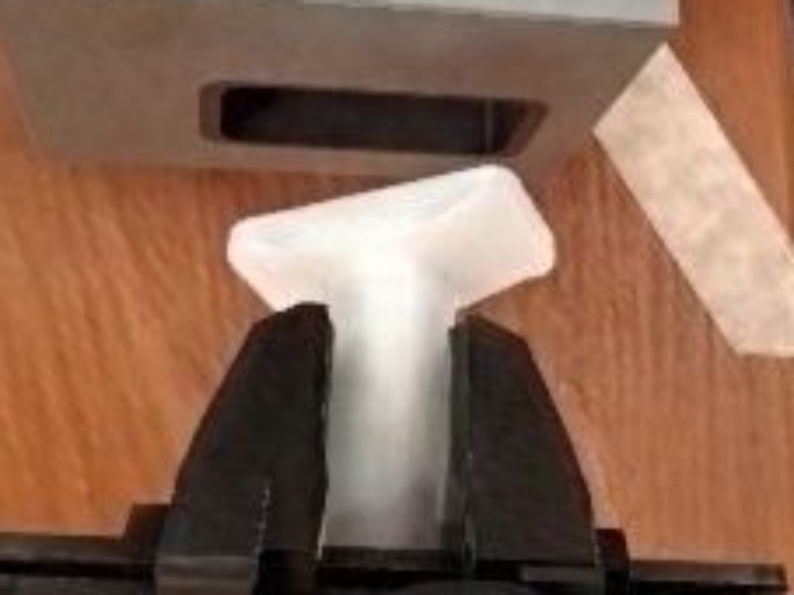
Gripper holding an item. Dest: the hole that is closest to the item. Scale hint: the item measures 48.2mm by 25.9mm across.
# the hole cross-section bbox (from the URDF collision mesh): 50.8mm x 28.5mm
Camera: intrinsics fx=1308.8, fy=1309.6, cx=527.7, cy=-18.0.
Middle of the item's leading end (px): (393, 233)
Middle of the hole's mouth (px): (371, 122)
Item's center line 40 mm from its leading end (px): (382, 479)
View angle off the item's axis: 58°
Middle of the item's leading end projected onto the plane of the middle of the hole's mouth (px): (397, 109)
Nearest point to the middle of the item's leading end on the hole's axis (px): (367, 243)
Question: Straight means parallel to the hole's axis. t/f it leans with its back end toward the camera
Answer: true
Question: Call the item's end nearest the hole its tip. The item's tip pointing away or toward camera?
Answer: away
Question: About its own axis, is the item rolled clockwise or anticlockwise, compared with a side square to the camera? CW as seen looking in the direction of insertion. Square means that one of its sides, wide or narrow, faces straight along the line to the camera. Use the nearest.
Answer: Anticlockwise
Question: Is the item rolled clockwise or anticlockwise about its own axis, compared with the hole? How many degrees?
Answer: Anticlockwise, 31°
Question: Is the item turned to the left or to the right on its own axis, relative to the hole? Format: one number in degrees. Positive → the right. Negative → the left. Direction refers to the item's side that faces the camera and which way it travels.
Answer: -31
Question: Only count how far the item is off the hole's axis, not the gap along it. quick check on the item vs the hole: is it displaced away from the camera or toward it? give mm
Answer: toward the camera, 7.0 mm
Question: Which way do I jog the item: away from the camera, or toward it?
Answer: away
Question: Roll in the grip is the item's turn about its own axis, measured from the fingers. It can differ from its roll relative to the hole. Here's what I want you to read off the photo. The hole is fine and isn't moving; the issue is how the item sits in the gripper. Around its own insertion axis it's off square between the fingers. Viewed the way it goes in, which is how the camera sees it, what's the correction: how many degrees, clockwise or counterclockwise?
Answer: 27 degrees clockwise
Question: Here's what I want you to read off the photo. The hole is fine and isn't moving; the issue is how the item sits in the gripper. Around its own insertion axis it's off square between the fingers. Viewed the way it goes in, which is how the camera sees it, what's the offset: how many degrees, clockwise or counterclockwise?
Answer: 27 degrees counterclockwise
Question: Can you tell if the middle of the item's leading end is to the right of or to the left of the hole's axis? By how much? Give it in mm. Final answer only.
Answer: Right, 4.2 mm
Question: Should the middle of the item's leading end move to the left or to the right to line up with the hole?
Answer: Left
